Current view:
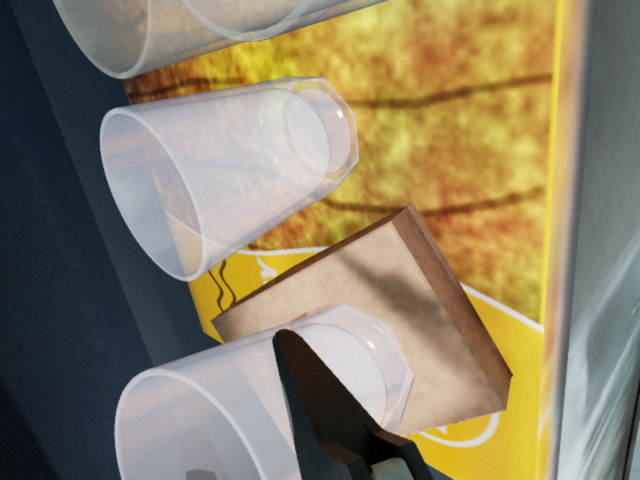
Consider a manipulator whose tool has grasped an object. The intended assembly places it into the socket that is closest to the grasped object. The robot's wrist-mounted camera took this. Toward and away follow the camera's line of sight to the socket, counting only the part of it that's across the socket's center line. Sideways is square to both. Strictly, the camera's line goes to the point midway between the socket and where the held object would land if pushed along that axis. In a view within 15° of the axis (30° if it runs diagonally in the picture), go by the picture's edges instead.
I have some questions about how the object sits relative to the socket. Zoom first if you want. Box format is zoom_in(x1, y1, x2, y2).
zoom_in(170, 90, 560, 480)
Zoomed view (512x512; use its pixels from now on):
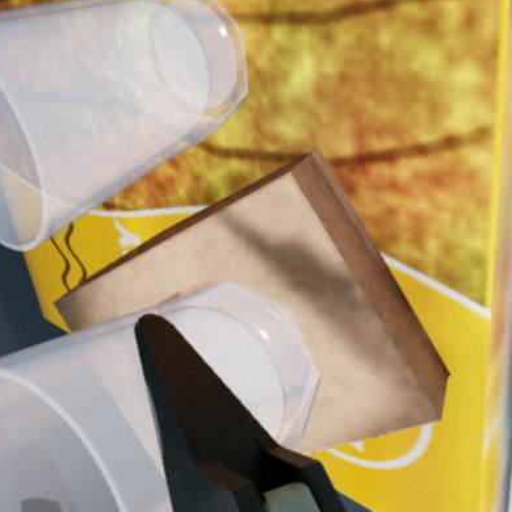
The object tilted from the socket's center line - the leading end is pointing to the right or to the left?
right
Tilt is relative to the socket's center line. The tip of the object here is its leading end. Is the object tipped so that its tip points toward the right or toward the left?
Its tip points toward the right.
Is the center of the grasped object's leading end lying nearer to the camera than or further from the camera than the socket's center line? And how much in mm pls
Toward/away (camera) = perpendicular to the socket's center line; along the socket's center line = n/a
8 mm nearer
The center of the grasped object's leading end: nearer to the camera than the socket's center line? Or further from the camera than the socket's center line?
nearer
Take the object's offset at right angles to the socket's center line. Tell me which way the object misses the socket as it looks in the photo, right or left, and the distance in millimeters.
Right, 4 millimeters
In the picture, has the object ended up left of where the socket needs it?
No
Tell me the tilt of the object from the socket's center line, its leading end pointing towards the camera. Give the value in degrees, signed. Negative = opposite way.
-2
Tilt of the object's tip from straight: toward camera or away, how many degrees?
Away, 2°
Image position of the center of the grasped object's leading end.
(244, 362)
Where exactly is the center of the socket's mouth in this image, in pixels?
(225, 360)
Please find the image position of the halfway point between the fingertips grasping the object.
(79, 382)
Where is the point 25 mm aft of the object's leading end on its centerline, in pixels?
(185, 404)
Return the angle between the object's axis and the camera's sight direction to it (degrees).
39
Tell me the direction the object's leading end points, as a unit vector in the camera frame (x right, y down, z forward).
[0.57, -0.15, 0.80]
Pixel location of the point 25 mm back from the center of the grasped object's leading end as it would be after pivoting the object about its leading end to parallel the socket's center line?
(202, 424)
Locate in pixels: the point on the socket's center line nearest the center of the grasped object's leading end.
(216, 372)
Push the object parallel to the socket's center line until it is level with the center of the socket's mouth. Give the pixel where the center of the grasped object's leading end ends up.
(252, 350)
